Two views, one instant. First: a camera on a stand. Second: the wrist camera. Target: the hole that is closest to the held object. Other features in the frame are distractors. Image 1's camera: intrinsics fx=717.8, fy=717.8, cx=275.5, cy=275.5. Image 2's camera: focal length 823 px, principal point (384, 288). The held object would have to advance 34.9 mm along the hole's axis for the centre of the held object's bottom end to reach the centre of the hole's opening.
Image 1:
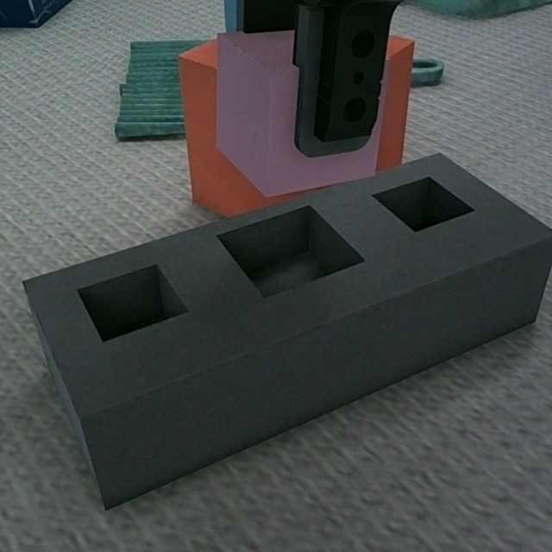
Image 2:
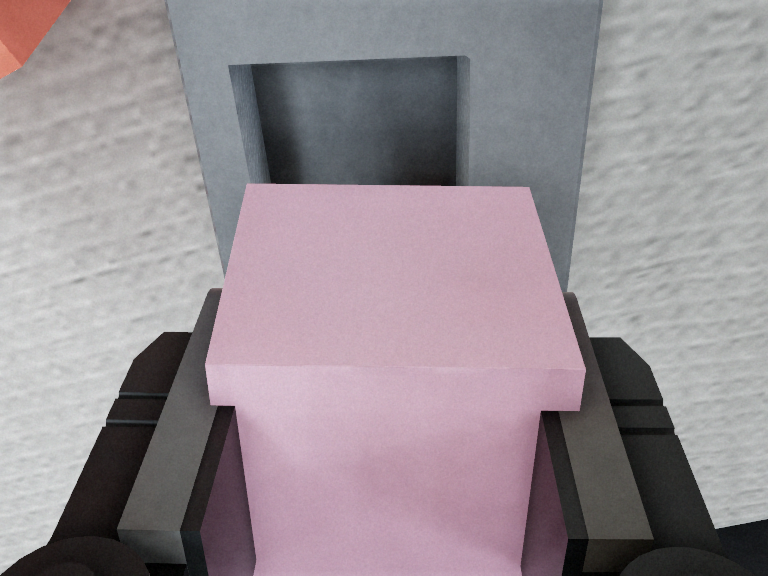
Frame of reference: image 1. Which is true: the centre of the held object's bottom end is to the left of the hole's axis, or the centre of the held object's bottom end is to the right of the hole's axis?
Right
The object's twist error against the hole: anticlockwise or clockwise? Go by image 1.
The twist error is clockwise.
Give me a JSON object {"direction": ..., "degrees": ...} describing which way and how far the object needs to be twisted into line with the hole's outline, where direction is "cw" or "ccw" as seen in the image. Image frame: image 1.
{"direction": "ccw", "degrees": 1.7}
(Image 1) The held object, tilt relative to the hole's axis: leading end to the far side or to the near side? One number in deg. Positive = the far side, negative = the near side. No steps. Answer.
-5.2
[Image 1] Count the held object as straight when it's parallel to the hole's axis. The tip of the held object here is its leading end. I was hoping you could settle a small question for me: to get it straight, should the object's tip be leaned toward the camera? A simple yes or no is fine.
No
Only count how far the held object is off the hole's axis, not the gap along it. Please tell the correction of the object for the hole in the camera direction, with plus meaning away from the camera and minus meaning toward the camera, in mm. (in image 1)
+4.1 mm
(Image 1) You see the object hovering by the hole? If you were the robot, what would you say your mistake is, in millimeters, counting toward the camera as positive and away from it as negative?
+4.1 mm
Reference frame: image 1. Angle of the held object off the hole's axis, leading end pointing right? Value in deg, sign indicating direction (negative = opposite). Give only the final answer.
-3.5
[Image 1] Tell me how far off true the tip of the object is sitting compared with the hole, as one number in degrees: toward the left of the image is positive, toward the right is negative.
3.5°
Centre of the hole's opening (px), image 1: (289, 247)
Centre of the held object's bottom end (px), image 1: (294, 161)
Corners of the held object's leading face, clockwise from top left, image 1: (215, 146), (317, 131), (377, 176), (265, 197)
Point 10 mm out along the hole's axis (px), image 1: (289, 222)
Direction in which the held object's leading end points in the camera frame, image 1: [-0.05, 0.83, 0.56]
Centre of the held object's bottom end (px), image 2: (391, 301)
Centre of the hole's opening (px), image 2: (357, 165)
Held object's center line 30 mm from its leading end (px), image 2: (386, 466)
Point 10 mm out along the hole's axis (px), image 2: (358, 198)
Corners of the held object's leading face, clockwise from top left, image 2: (247, 183), (533, 182), (512, 402), (273, 400)
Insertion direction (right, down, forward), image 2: [-0.03, -0.63, 0.77]
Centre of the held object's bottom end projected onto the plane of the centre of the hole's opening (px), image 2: (383, 167)
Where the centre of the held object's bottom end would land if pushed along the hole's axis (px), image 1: (293, 255)
